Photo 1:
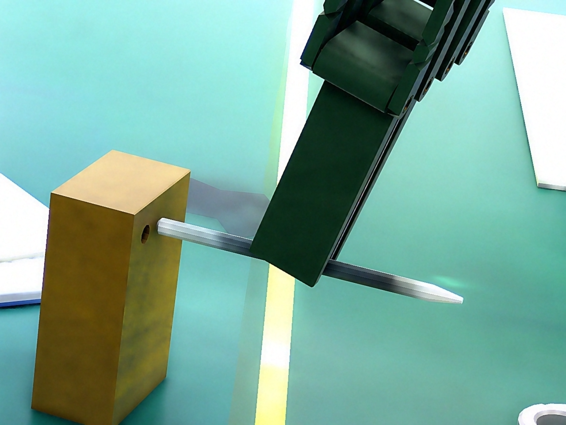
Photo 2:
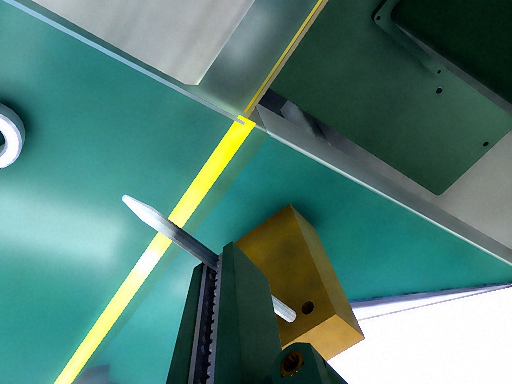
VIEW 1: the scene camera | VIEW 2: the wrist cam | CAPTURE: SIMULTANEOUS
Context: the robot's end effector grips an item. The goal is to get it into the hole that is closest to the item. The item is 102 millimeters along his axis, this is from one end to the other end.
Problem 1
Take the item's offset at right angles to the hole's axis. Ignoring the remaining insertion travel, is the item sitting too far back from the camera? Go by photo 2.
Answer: Yes.

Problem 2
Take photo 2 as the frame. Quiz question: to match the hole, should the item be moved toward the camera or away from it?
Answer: Toward it

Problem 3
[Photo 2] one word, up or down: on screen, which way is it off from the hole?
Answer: down

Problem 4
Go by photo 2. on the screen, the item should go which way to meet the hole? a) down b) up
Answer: b

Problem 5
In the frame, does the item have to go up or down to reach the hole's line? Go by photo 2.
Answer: It has to go up in the frame.
